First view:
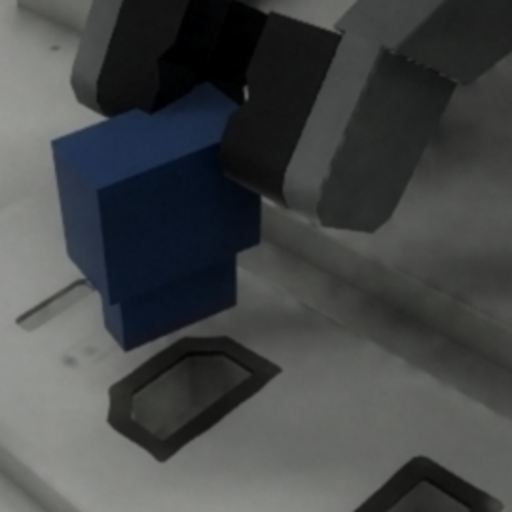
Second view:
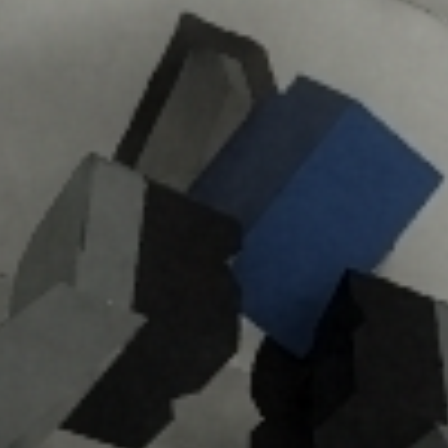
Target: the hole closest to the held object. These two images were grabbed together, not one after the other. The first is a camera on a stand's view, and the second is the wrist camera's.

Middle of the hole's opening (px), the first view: [185, 388]

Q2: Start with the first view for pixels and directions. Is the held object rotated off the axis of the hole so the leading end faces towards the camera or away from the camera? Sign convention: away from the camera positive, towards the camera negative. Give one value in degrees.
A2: 0
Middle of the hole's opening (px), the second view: [198, 129]
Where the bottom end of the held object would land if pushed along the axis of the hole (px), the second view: [224, 149]
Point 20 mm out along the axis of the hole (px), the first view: [181, 275]
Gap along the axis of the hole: 11.1 mm
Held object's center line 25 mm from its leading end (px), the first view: [156, 146]
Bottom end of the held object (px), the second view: [248, 169]
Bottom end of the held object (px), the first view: [167, 312]
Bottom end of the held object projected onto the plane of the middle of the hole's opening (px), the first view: [169, 371]

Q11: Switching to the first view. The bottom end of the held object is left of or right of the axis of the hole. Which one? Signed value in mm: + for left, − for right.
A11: 2.1

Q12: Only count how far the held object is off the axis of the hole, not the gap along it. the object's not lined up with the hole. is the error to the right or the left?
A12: to the left

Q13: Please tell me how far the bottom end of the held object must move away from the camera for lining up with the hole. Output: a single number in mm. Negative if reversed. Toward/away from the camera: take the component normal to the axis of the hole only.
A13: -3.5

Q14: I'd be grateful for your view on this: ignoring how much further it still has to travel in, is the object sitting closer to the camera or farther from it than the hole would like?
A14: farther
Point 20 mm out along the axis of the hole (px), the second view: [240, 165]
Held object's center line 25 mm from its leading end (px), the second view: [322, 226]
